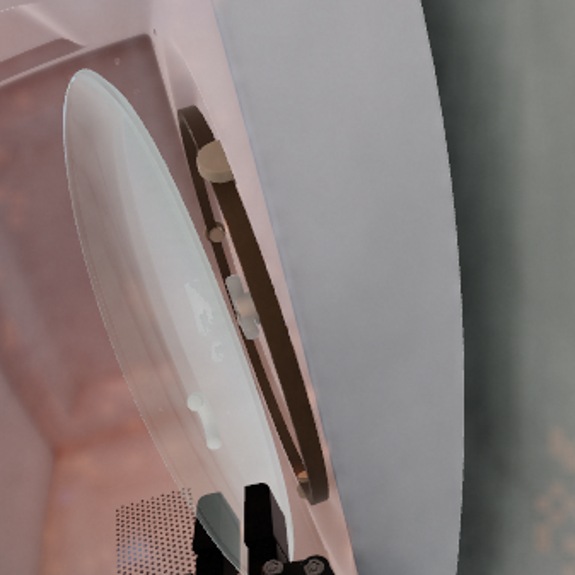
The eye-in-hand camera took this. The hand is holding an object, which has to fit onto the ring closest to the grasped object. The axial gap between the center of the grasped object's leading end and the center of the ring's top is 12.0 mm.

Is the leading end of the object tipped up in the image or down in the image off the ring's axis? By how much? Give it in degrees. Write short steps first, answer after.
Leading end at (213, 317)
10 mm back along its center line: (193, 325)
If it were straight, that would be at (193, 324)
The difference has a component of 0.8 px down in the image
At about 2.17 px/mm, that's 0.8 / 2.17 = 0.4 mm
Its tail end leans asin(0.4 / 10) = 2° that way, so its leading end points up in the image
So: up, 2°

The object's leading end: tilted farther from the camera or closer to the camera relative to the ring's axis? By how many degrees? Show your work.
If it were straight, the object would be seen about 90° from end-on
It's seen about 96° from end-on
Its tail end leans 96 - 90 = 6° farther from the camera, so its leading end points closer to the camera
So: closer, 6°

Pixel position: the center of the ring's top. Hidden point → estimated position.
(239, 309)

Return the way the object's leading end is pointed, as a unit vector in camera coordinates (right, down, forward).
[0.93, -0.36, 0.01]

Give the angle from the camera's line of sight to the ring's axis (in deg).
87°

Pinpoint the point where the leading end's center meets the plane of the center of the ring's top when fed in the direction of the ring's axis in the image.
(238, 309)
